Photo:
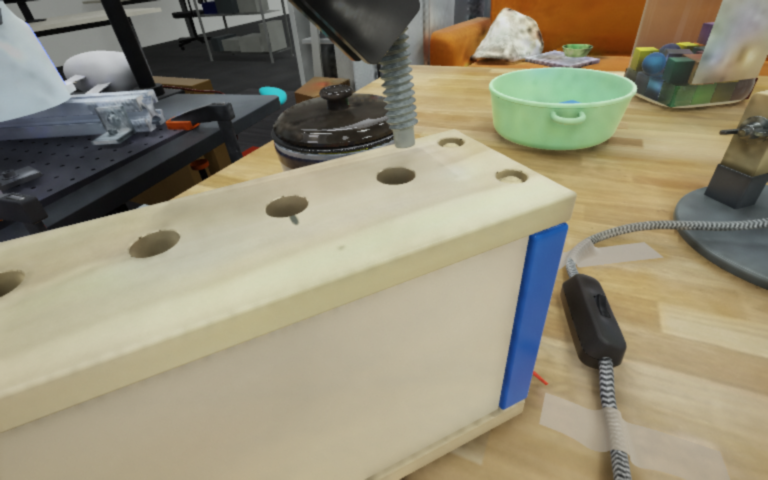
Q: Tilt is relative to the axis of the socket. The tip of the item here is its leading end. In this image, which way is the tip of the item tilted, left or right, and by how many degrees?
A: Right, 5 degrees
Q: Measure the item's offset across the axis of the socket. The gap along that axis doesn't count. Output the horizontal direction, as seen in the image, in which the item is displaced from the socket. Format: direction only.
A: right
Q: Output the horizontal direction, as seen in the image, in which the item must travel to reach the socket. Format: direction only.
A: left
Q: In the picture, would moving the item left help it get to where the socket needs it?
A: Yes
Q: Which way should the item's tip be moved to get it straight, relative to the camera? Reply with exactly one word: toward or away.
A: away
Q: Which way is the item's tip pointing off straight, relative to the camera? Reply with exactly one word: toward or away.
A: toward
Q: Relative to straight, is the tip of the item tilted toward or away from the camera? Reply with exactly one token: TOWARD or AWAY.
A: TOWARD
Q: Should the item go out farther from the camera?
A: No
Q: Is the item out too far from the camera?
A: Yes
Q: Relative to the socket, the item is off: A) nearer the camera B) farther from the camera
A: B
